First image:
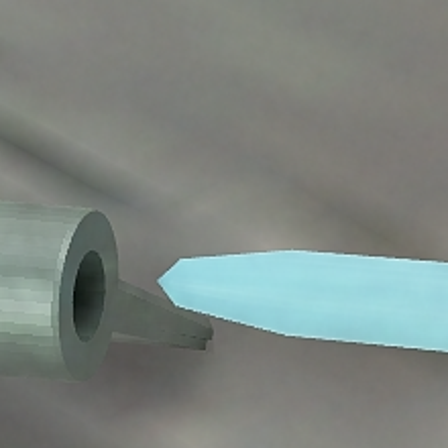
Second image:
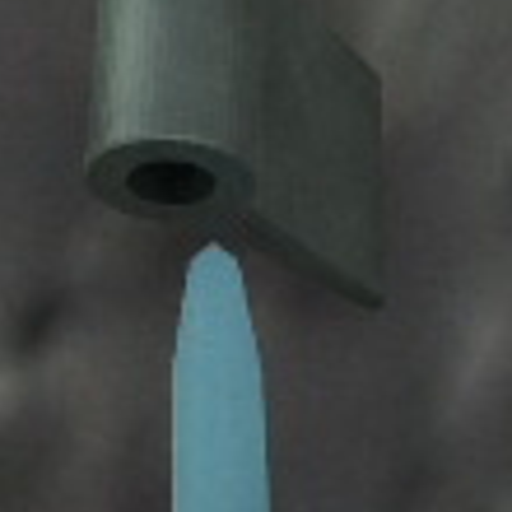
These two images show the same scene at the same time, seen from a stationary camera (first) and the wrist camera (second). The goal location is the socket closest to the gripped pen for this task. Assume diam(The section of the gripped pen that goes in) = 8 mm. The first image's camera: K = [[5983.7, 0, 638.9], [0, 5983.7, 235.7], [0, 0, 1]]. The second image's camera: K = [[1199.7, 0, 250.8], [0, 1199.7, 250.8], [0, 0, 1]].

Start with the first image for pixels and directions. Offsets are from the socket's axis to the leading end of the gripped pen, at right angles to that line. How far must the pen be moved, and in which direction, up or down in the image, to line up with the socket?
2.0 mm down
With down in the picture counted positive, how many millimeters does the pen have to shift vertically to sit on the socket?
2.0 mm
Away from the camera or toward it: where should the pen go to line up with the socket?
Toward it
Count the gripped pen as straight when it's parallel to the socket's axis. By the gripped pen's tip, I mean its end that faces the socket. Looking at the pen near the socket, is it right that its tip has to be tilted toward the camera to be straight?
No
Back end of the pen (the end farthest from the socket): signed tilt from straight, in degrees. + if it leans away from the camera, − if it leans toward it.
5°
